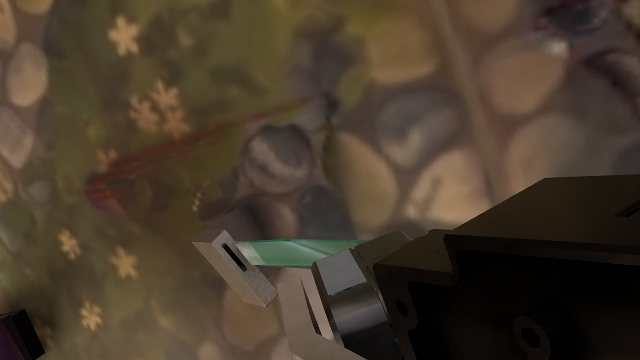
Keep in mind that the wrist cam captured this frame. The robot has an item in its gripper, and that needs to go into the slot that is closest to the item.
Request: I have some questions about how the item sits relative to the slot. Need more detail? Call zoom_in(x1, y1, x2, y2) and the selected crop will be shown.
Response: zoom_in(200, 200, 300, 300)
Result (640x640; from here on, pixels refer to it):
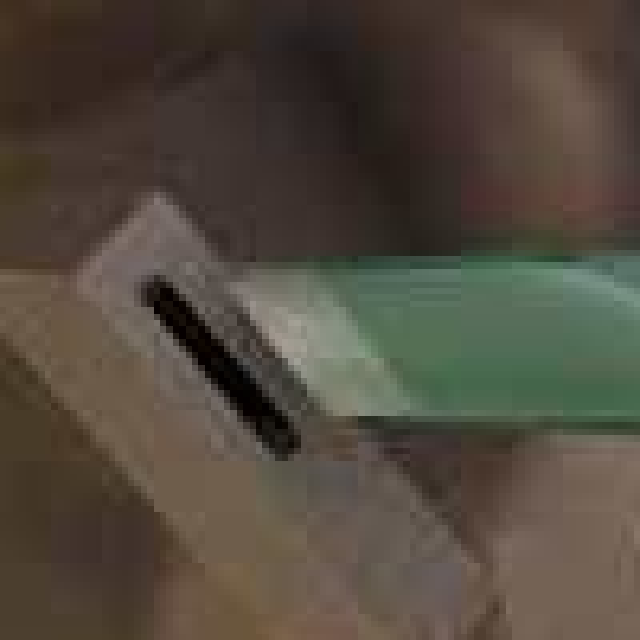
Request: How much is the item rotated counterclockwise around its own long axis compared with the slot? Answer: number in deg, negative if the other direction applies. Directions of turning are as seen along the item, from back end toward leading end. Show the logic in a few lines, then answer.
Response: Across its leading end, its midline runs from x=221, y=267 to x=334, y=410
Matched to the slot, that would run from x=219, y=268 to x=335, y=408
So it's rolled about 2° clockwise
=> -2
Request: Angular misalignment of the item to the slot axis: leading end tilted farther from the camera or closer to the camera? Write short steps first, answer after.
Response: If it were straight, the item would be seen about 23° from end-on
It's seen about 26° from end-on
Its back end leans 26 - 23 = 3° farther from the camera, so its leading end points closer to the camera
=> Closer
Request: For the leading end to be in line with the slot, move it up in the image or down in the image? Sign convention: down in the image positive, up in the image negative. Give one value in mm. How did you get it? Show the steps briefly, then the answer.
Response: Leading end at x=278, y=339, slot at x=220, y=367
Gap along the axis ≈ 3.0 mm
Pushed straight in, it lands at x=263, y=337
Its miss has a component of 33.5 px up in the image
Scale that way ≈ 12.76 px/mm
Offset = 33.5 / 12.76 = 2.6 mm
=> 2.6
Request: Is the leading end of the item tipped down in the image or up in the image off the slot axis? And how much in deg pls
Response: Down, 1°
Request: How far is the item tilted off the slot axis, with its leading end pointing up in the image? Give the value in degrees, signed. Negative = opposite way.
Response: -1
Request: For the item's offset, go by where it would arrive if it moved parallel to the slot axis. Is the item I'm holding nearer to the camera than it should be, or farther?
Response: It's farther than it should be.
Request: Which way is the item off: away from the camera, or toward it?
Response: away
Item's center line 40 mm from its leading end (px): x=526, y=349
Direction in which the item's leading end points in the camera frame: [-0.53, 0.07, 0.84]
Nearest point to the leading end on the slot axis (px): x=235, y=368
